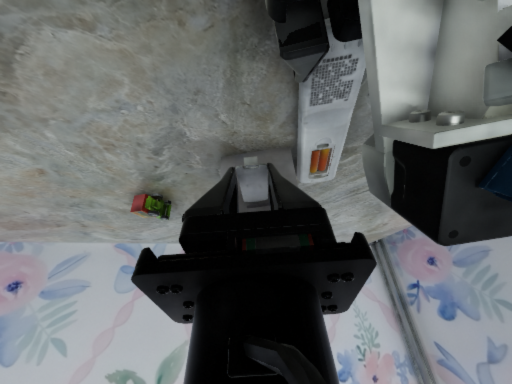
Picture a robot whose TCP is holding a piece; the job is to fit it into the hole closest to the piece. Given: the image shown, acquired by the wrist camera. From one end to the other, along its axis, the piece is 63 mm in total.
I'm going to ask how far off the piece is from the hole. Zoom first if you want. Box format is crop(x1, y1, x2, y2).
crop(210, 120, 310, 220)
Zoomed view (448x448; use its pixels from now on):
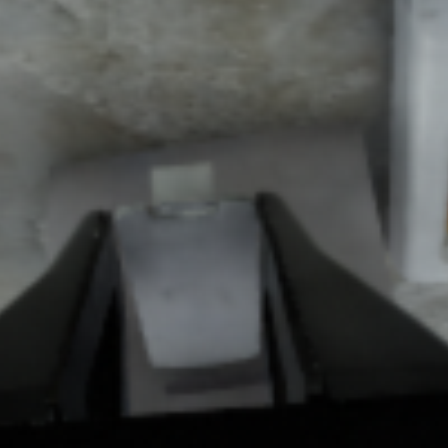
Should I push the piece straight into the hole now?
No. Tilt the piece's tail end 5 deg left, pivoting on its leading end. Move the piece 1.7 mm right and 5.0 mm to the near side. Then push it straight in.
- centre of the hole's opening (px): (220, 381)
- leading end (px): (205, 361)
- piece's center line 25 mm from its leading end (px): (198, 306)
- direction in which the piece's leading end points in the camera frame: [0.06, 0.48, 0.87]
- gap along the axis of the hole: 2.5 mm
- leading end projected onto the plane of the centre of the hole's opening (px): (207, 366)
